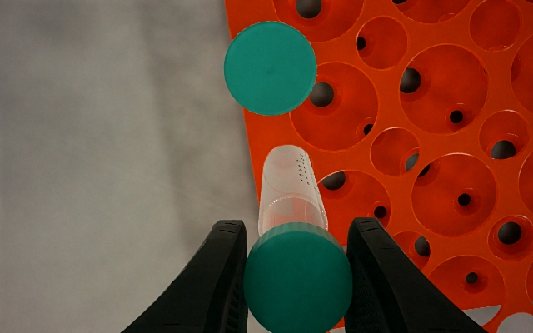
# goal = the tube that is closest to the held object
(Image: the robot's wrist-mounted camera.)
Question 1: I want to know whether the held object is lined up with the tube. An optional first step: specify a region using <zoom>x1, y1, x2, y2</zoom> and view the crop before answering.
<zoom>240, 143, 430, 333</zoom>
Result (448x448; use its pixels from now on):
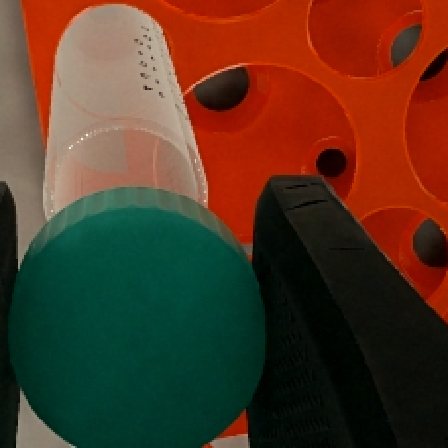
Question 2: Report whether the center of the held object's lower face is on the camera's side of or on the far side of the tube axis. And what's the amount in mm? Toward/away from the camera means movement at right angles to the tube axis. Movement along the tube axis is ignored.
far side, 3.7 mm
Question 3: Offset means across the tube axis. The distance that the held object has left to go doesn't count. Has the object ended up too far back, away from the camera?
Yes
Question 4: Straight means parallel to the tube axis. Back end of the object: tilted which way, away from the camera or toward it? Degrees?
Toward the camera, 9°
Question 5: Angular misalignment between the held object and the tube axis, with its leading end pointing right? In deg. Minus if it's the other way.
0
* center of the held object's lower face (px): (135, 306)
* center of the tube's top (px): (125, 197)
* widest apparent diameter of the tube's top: 167 px
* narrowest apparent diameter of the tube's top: 159 px
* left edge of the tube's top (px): (42, 206)
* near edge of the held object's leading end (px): (121, 185)
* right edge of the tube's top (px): (209, 188)
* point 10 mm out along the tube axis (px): (129, 230)
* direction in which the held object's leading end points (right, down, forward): [0.03, -0.06, 1.00]
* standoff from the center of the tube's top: 19.4 mm
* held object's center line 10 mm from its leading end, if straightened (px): (140, 354)
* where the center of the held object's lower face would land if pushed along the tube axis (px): (127, 233)
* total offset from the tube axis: 3.7 mm
